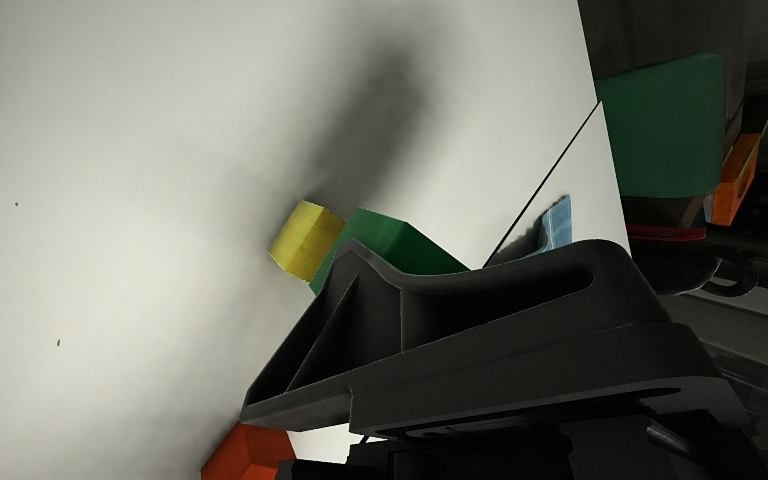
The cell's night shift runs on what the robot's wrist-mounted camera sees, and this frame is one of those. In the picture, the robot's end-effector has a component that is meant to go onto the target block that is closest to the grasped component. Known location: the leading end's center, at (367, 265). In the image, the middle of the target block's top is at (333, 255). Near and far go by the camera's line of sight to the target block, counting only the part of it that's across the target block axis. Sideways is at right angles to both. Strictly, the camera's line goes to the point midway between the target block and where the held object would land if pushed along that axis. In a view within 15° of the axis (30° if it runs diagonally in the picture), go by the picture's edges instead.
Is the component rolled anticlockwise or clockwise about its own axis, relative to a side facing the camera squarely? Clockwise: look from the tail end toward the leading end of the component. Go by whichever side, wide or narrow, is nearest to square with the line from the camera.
Anticlockwise

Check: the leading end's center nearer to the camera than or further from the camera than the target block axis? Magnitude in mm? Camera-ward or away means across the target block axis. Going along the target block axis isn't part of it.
4.6 mm nearer

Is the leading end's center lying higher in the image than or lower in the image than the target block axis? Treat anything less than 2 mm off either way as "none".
Higher

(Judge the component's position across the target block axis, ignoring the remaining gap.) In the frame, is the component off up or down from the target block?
up

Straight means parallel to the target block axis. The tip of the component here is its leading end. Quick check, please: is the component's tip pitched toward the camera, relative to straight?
No

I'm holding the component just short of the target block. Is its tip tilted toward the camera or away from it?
Away from the camera.

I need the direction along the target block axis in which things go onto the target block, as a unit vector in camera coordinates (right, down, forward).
[-0.55, -0.22, 0.81]

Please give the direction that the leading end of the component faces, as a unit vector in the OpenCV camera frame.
[-0.47, -0.22, 0.85]

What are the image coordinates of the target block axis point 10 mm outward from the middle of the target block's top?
(339, 259)

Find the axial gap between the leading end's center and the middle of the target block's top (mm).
48.9

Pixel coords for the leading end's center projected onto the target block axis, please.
(367, 277)

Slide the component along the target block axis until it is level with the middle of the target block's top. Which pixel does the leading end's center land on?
(332, 245)
